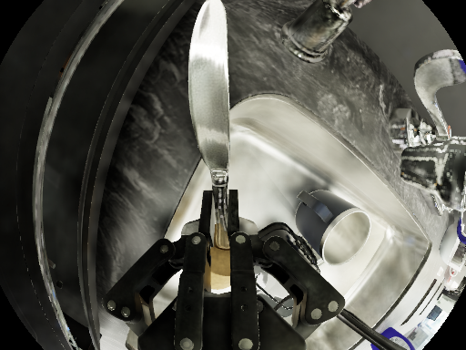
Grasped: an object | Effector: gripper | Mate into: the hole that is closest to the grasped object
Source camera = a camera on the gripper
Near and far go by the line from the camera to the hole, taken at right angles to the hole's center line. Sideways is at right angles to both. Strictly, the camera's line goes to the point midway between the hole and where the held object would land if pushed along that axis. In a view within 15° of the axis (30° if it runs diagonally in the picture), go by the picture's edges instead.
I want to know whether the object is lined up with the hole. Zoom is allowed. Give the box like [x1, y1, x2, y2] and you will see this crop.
[210, 190, 310, 290]
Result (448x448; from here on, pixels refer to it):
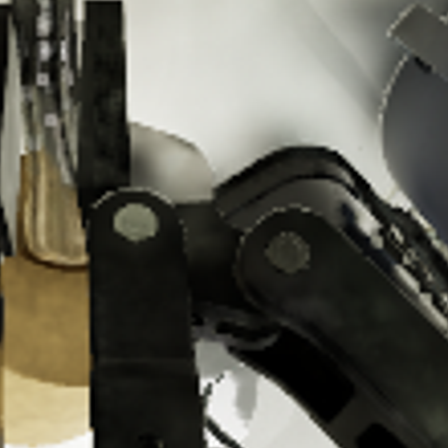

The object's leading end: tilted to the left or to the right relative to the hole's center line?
right

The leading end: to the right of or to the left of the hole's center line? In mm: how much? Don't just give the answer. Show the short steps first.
Leading end at (73, 262), hole at (60, 259)
Gap along the axis ≈ 1.7 mm
Pushed straight in, it lands at (71, 265)
Its miss has a component of 12.7 px to the right
Scale that way ≈ 3.76 px/mm
Offset = 12.7 / 3.76 = 3.4 mm
=> right, 3.4 mm

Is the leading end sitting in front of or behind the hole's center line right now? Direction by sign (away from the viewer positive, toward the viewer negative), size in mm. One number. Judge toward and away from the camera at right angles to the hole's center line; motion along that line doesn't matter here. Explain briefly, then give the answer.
Leading end at (73, 262), hole at (60, 259)
Gap along the axis ≈ 1.7 mm
Pushed straight in, it lands at (71, 265)
Its miss has a component of 0.2 px toward the viewer
Scale that way ≈ 2.97 px/mm
Offset = 0.2 / 2.97 = 0.1 mm
=> -0.1

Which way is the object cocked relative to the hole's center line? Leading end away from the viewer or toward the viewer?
away

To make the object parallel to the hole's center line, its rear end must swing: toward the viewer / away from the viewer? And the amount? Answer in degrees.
away, 16°
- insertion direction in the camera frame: [-0.30, 0.80, 0.52]
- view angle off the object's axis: 24°
